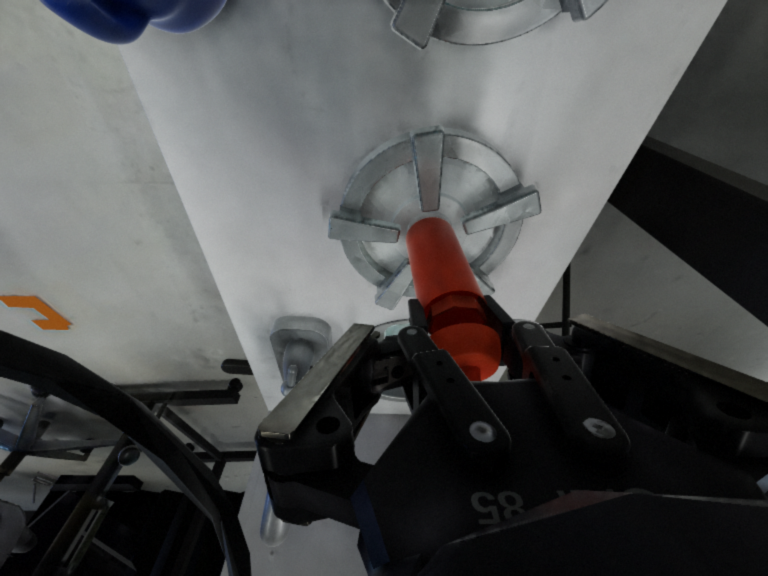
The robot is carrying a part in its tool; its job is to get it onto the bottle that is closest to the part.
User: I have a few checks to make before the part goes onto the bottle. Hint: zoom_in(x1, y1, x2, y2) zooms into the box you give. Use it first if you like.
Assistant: zoom_in(410, 280, 520, 390)
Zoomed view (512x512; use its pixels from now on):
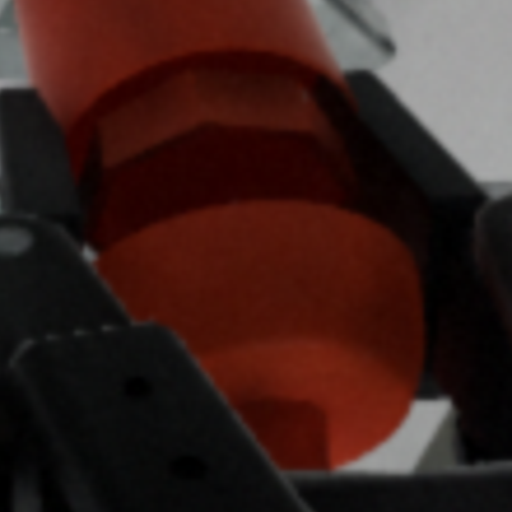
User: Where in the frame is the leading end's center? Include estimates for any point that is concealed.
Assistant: (234, 305)
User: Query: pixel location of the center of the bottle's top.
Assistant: (219, 216)
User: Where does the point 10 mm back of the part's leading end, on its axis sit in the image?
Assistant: (254, 395)
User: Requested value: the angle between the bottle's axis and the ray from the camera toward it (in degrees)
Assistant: 51°
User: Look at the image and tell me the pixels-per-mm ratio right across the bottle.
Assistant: 9.6
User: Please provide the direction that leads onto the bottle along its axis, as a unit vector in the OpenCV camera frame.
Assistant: [0.00, -0.67, 0.74]
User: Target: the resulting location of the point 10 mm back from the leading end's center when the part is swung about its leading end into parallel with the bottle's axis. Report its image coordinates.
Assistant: (255, 391)
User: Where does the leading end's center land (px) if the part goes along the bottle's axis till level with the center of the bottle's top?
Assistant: (213, 217)
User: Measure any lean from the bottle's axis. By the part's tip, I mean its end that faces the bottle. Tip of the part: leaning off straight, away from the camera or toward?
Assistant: Toward
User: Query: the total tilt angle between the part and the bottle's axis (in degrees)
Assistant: 4°
